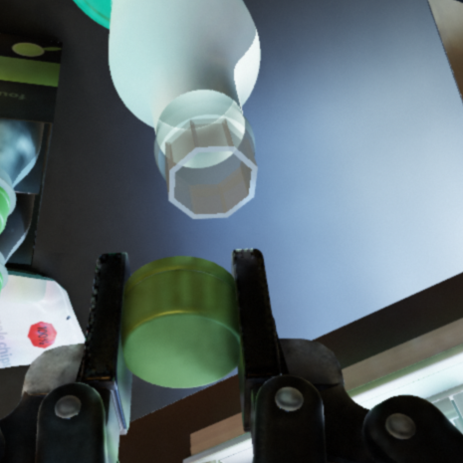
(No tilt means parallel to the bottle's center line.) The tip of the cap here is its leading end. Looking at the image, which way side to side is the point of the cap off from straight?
Right
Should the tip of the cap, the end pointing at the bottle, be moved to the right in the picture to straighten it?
No
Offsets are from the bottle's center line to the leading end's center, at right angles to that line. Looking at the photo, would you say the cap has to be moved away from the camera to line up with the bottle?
No
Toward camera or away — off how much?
16.5 mm away from the camera.
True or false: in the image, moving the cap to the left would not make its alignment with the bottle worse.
False
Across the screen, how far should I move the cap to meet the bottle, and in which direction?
11.7 mm to the right
